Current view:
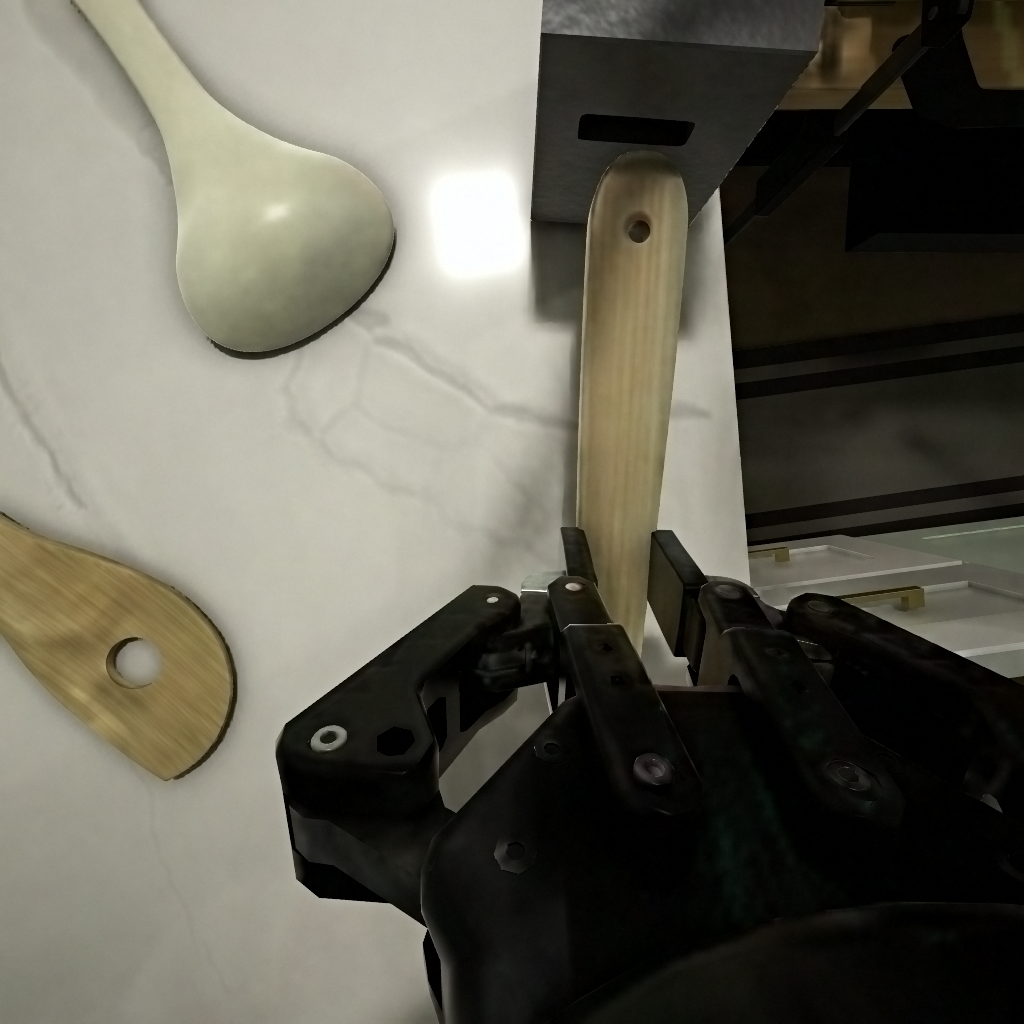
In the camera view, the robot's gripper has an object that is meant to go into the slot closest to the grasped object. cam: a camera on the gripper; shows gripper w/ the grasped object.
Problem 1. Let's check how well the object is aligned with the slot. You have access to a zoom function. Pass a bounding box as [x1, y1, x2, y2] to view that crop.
[350, 30, 900, 580]
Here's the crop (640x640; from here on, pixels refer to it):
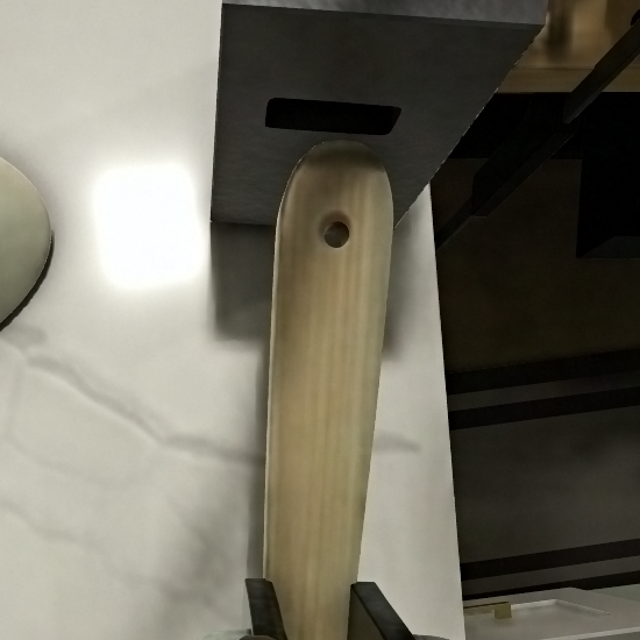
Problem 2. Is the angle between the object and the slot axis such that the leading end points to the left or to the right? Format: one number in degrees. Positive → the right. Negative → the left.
0
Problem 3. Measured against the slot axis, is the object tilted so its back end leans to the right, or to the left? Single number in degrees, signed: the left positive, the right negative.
0
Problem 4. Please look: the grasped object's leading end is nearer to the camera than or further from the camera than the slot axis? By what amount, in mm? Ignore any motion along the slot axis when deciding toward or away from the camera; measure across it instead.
2.0 mm further
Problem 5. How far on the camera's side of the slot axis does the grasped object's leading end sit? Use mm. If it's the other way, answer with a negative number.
-2.0
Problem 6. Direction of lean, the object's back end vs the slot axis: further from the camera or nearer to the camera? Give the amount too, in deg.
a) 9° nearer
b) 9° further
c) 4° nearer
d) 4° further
d
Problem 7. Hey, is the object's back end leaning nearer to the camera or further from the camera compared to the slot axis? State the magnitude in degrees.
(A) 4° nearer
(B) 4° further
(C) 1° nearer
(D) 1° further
B
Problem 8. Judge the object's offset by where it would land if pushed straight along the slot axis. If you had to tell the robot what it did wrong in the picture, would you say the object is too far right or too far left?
I'd say it's too far right.
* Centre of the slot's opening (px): (330, 117)
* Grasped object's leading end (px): (340, 145)
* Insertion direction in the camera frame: [0.07, -0.99, -0.10]
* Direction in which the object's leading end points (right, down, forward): [0.05, -0.98, -0.17]
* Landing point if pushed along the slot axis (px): (342, 122)
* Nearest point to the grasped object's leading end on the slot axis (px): (328, 141)
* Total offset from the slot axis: 3.4 mm
